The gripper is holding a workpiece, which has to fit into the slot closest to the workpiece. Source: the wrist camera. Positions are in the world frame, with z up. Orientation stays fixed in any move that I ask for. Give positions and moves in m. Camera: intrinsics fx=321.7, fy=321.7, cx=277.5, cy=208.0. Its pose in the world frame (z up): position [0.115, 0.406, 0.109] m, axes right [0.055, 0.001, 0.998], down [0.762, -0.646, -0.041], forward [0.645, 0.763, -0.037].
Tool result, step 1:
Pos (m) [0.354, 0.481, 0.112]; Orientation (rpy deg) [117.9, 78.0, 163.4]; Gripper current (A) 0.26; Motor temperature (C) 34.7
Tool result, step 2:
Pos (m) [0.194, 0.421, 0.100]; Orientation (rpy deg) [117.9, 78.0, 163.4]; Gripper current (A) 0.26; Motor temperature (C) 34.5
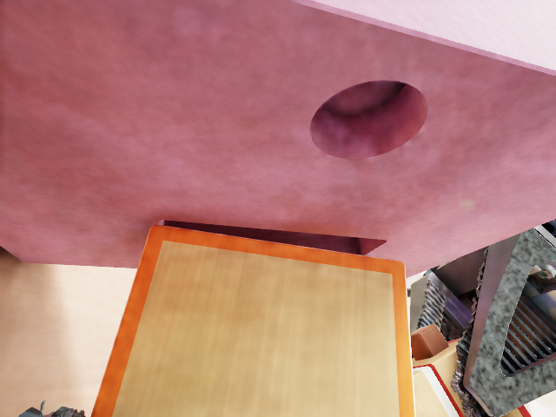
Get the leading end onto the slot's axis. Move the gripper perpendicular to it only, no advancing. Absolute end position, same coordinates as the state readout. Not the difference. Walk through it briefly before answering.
Now at [0.194, 0.421, 0.100]
Move by [0.007, 0.003, -0.001]
x: 0.194 + 0.007 = 0.201
y: 0.421 + 0.003 = 0.424
z: 0.100 - 0.001 = 0.099
So: [0.201, 0.424, 0.099]
